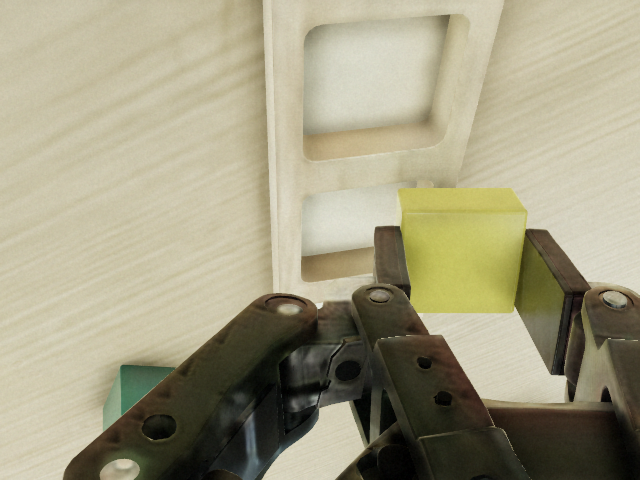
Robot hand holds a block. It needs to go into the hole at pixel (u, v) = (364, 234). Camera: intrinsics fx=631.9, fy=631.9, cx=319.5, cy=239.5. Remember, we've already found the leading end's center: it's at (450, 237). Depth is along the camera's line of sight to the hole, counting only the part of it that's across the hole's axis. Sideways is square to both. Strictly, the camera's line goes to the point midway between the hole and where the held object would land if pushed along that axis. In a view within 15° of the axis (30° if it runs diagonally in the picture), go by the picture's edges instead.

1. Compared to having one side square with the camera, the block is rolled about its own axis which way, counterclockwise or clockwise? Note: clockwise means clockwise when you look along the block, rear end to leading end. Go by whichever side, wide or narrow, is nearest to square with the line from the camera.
Clockwise
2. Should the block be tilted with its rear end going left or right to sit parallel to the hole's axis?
Right
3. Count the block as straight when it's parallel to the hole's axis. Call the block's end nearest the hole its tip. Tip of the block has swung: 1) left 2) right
2
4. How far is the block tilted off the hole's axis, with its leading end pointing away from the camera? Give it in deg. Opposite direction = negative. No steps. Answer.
25.2
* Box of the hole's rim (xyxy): [300, 178, 436, 284]
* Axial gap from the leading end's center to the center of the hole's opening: 14 mm
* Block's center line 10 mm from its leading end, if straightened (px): (463, 263)
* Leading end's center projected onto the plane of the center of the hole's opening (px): (433, 203)
